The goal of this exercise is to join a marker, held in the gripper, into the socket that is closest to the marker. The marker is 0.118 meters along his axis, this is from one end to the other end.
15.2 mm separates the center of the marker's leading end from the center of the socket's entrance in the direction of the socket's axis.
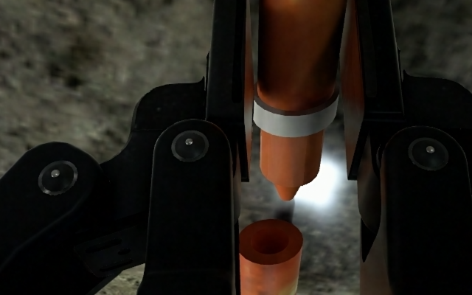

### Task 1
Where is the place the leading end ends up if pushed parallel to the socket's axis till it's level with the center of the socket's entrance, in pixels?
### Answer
(283, 235)

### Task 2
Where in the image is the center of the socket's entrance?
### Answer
(270, 241)

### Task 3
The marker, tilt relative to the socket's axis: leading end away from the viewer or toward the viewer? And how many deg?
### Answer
away, 8.0°

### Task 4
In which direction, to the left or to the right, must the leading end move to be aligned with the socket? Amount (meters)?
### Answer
left, 0.0039 m

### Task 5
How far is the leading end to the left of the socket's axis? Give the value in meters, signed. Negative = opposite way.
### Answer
-0.0039

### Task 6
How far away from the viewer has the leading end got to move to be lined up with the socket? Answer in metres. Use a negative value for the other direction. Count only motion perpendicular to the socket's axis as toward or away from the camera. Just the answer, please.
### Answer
-0.0028

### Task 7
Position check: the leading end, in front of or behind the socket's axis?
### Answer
behind

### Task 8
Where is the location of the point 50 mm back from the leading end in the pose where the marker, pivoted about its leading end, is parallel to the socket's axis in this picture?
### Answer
(301, 20)

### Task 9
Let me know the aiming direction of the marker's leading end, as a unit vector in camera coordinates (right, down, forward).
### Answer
[0.02, 0.73, 0.68]

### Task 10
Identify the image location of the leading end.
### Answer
(287, 195)
